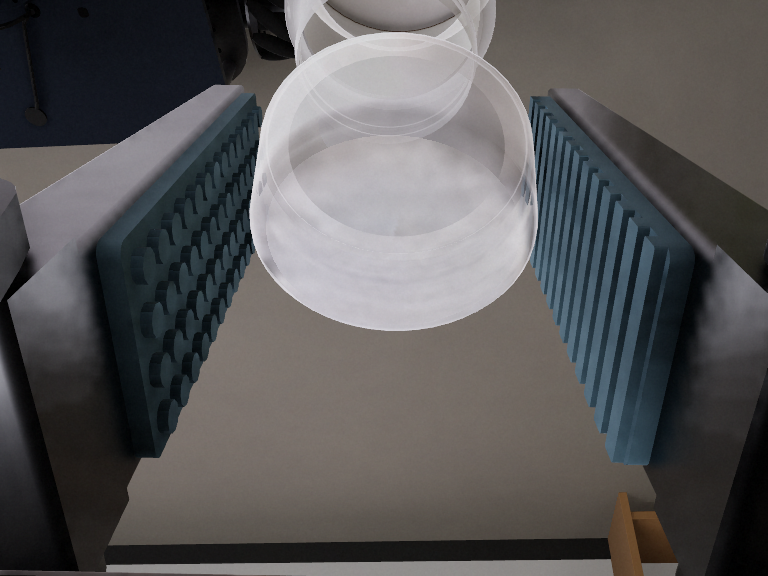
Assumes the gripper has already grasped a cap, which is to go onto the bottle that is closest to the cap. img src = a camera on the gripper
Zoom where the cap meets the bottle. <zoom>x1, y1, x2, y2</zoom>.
<zoom>160, 0, 590, 430</zoom>
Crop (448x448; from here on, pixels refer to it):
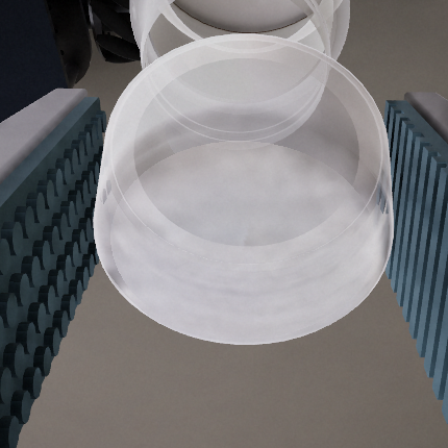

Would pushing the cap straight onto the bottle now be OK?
No. Shift the cap 2.8 mm to the left and 0.6 mm toward the viewer. Then guide it straight on.
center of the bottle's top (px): (235, 64)
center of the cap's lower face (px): (245, 162)
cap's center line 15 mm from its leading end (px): (243, 227)
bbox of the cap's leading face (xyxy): [105, 28, 387, 264]
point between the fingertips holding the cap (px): (244, 171)
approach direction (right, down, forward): [0.04, -0.74, 0.68]
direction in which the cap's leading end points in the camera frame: [0.04, -0.72, 0.69]
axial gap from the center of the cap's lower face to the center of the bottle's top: 27.4 mm
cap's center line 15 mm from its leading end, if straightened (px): (242, 229)
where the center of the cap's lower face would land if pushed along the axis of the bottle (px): (250, 68)
